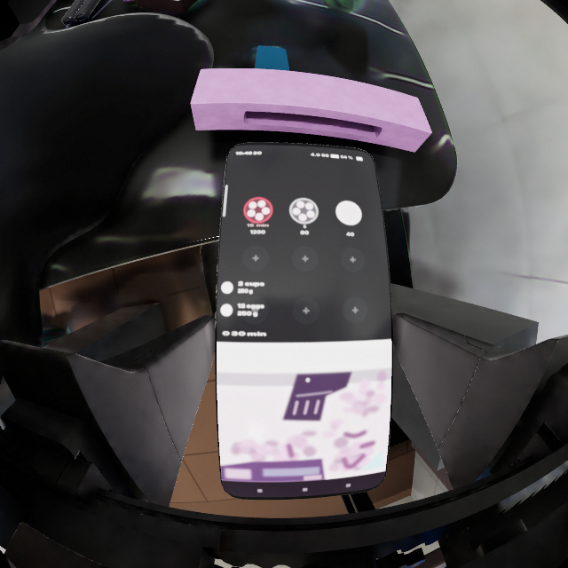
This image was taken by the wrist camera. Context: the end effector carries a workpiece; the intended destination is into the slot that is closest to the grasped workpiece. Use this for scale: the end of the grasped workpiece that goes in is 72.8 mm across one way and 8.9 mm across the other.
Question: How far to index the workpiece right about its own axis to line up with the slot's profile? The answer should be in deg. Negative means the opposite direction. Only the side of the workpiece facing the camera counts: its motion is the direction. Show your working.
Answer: Across its leading end, its midline runs from (237, 146) to (363, 152)
Matched to the slot, that would run from (237, 143) to (362, 154)
So it's rolled about 4° left
So: 4

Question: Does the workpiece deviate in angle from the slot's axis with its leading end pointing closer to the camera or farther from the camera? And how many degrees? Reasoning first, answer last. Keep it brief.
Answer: If it were straight, the workpiece would be seen about 50° from end-on
It's seen about 51° from end-on
Its tail end leans 51 - 50 = 1° farther from the camera, so its leading end points closer to the camera
So: closer, 1°

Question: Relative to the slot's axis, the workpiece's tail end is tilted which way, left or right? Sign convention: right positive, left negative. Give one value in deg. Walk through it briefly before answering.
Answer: Leading end at (301, 146)
50 mm back along its center line: (305, 239)
If it were straight, that would be at (306, 239)
The difference has a component of 1.6 px left
At about 2.35 px/mm, that's 1.6 / 2.35 = 0.7 mm
Its tail end leans asin(0.7 / 50) = 1° that way, so its leading end points right
So: -1

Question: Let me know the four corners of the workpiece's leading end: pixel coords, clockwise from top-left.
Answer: (236, 141), (365, 147), (361, 156), (238, 150)

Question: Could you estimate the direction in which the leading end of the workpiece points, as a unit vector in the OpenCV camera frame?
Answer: [0.00, -0.98, 0.18]

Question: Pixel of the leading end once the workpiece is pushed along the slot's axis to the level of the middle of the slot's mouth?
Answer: (300, 125)

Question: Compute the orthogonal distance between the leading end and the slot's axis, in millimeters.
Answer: 8.1 mm
